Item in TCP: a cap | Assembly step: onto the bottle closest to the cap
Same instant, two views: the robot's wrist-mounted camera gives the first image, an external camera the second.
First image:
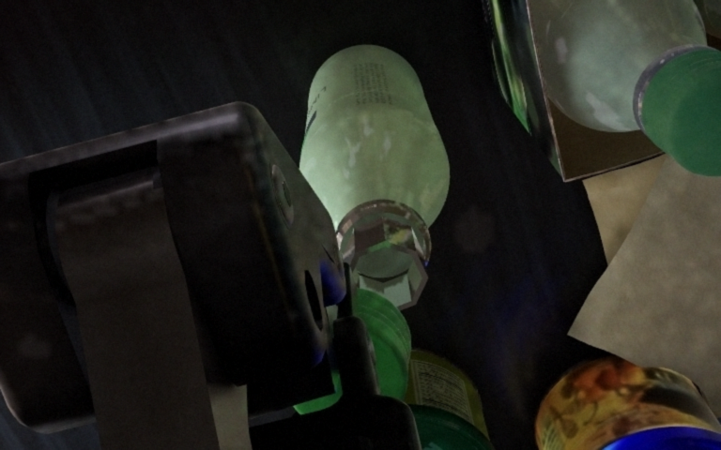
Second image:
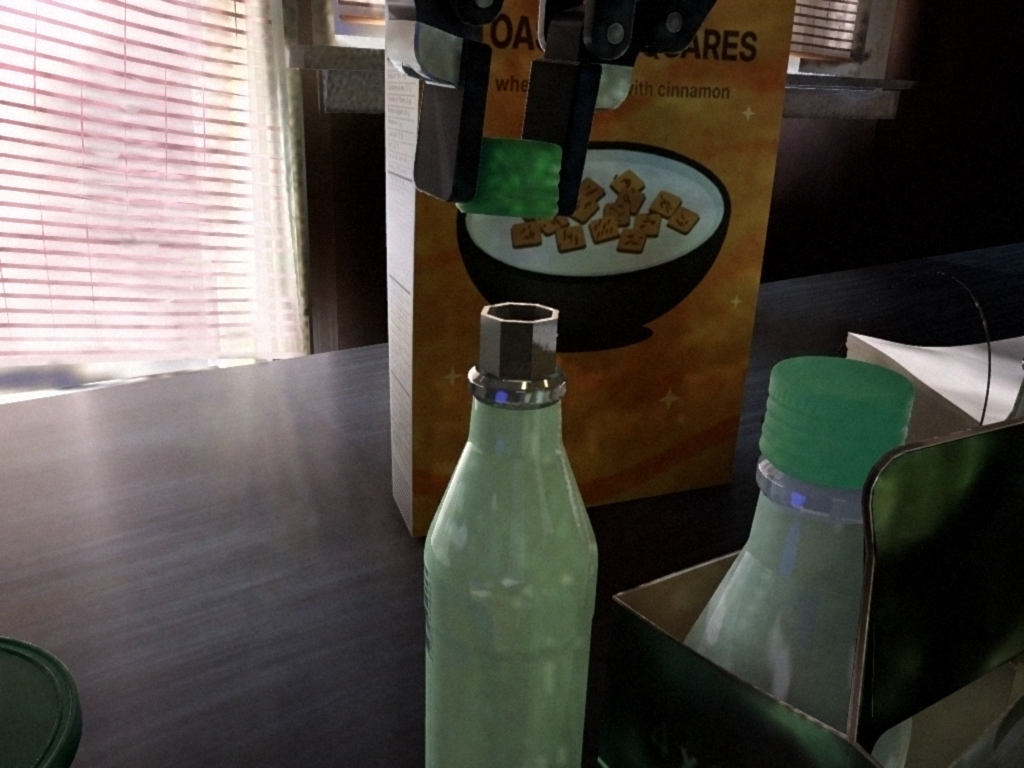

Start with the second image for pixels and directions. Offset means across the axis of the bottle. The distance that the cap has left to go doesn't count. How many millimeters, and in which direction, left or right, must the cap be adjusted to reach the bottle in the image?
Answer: 4.4 mm, right

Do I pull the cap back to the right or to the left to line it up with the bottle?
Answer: right

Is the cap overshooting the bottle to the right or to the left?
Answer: left

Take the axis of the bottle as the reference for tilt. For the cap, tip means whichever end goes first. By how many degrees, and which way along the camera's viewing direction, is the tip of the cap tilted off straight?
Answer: 7.0° toward the camera

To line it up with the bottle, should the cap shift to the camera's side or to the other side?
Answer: the camera's side

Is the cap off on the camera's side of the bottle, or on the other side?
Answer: the other side

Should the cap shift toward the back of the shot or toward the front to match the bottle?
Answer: Toward the front

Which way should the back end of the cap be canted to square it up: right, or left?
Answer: It should be canted left.

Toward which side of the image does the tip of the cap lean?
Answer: Left
